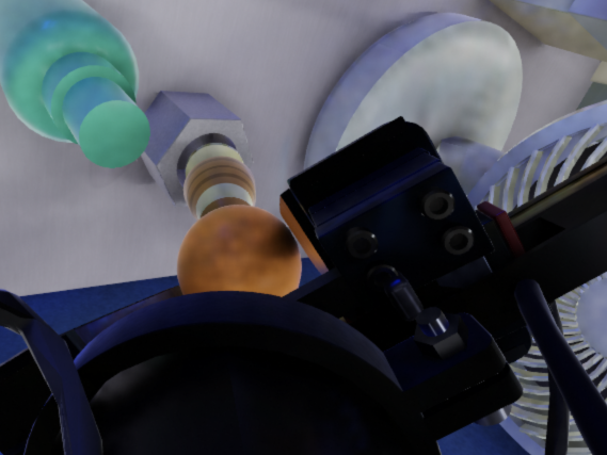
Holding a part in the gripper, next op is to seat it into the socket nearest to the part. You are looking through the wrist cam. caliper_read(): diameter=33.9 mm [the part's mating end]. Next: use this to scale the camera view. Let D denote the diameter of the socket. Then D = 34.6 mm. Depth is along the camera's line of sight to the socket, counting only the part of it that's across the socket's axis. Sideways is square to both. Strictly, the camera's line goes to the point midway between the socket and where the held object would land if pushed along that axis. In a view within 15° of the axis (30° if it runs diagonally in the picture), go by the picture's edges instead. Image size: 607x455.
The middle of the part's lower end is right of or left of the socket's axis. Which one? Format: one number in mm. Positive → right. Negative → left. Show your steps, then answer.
Leading end at [214, 170], socket at [207, 164]
Gap along the axis ≈ 7.1 mm
Pushed straight in, it lands at [208, 164]
Its miss has a component of 0.7 px right
Scale that way ≈ 1.94 px/mm
Offset = 0.7 / 1.94 = 0.4 mm
So: 0.4

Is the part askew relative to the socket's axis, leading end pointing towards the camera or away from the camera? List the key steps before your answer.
Leading end at [214, 170]
50 mm back along its center line: [227, 221]
If it were straight, that would be at [265, 222]
The difference has a component of 22.3 px towards the camera
At about 1.63 px/mm, that's 22.3 / 1.63 = 13.7 mm
Its rear end leans asin(13.7 / 50) = 16° that way, so its leading end points away from the camera
So: Away

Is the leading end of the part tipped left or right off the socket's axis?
Right

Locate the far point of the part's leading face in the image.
[232, 190]

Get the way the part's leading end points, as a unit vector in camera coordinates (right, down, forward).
[-0.15, -0.53, 0.83]

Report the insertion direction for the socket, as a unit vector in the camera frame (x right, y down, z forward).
[-0.48, -0.54, 0.69]
